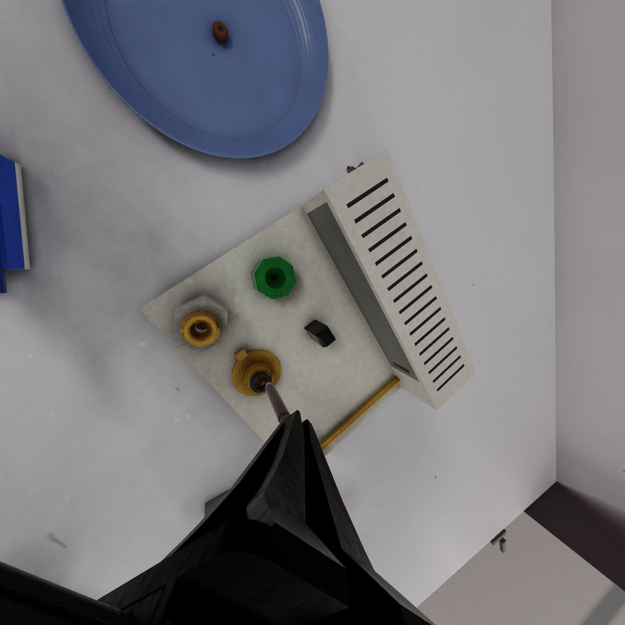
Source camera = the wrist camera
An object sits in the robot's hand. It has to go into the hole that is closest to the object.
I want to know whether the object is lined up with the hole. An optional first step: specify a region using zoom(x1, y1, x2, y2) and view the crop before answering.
zoom(210, 340, 310, 440)
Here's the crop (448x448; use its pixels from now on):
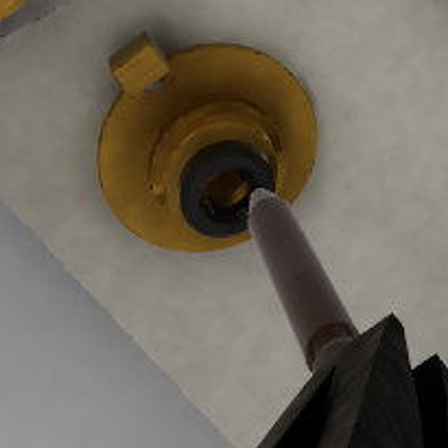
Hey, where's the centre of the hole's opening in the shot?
(229, 195)
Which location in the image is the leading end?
(259, 196)
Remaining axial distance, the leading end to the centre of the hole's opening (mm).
9.2 mm
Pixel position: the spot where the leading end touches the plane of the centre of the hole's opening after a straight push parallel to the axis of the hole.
(250, 175)
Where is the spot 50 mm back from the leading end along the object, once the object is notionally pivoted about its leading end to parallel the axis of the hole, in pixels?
(329, 353)
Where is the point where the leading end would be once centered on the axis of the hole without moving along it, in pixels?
(238, 217)
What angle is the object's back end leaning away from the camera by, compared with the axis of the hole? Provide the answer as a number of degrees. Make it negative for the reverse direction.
-5
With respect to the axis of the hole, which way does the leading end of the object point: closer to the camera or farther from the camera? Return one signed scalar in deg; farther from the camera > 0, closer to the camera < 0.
5
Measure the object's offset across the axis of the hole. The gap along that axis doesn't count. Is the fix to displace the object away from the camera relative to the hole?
Yes
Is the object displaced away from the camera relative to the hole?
No
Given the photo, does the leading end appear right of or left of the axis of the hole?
right
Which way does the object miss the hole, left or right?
right
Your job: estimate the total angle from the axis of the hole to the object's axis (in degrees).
6°
